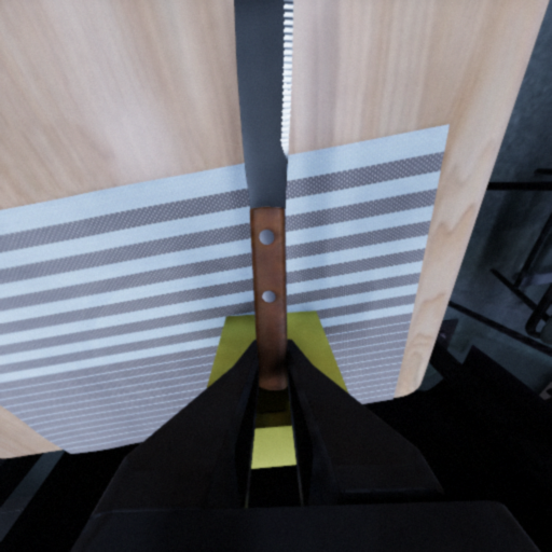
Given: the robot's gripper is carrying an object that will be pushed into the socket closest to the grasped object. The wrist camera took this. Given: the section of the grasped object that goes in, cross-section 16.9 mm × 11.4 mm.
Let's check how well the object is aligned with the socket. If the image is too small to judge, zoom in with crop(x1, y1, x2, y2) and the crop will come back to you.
crop(220, 310, 370, 460)
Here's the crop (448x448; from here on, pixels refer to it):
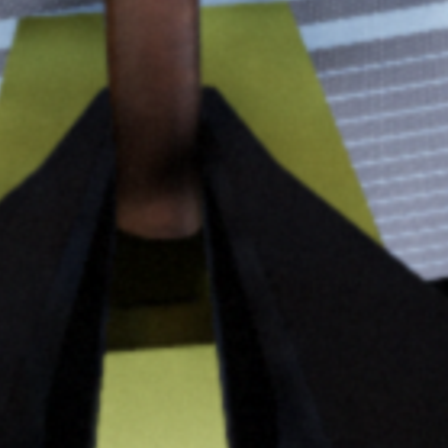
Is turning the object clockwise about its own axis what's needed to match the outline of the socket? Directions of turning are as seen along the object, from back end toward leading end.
no
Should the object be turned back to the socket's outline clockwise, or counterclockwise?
counterclockwise
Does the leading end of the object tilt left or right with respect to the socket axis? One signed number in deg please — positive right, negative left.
-1
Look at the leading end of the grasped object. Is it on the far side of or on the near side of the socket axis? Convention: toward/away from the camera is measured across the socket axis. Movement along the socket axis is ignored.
far side
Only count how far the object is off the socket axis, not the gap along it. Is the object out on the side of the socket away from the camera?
Yes
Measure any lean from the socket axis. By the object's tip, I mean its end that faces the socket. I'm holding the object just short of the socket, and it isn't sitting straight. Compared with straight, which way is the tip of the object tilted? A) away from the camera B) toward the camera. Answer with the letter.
B
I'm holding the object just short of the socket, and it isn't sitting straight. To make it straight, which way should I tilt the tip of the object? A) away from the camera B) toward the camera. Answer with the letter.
A
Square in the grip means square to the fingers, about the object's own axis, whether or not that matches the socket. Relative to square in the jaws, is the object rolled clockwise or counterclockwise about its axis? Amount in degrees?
7° clockwise
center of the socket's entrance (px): (154, 257)
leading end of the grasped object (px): (158, 217)
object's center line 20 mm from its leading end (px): (156, 141)
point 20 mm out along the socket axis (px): (149, 190)
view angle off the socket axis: 30°
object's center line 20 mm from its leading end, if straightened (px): (154, 149)
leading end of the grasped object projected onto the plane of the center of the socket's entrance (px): (159, 224)
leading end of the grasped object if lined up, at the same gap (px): (153, 249)
